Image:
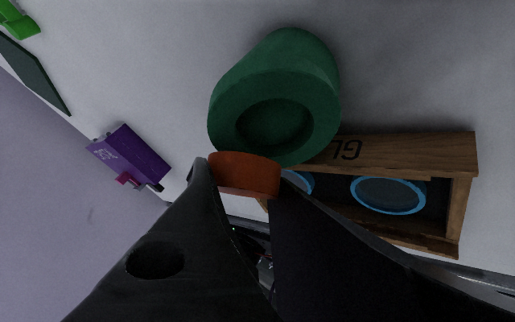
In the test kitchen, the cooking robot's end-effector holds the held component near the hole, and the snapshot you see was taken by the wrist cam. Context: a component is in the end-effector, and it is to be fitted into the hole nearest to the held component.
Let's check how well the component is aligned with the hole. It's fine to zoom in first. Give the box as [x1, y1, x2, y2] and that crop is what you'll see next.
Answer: [90, 40, 330, 280]
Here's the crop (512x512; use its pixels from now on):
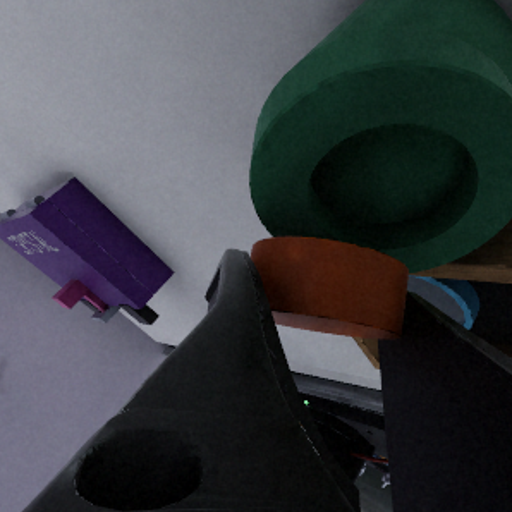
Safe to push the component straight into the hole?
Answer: No. Tilt the component's rear end 13 degrees right and 23 degrees closer to the camera, pivoting on its leading end. Shift the component 15.2 mm right and 10.8 mm closer to the camera. Then guide it straight in.
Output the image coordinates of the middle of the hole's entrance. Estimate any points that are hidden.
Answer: (392, 195)
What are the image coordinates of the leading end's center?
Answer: (331, 261)
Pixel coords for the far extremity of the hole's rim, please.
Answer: (392, 249)
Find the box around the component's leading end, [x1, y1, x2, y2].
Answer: [252, 235, 408, 280]
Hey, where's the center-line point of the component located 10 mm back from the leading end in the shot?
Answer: (324, 304)
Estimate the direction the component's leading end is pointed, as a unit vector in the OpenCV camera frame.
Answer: [0.15, -0.96, 0.25]
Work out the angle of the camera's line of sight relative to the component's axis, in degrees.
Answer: 77
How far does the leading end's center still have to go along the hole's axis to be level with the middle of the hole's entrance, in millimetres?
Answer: 8.6 mm
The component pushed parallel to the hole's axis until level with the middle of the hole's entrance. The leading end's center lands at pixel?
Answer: (330, 233)
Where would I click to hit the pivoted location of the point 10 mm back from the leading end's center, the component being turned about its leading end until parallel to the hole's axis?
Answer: (332, 297)
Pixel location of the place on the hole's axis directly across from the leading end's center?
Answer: (397, 224)
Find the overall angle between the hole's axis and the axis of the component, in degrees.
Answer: 26
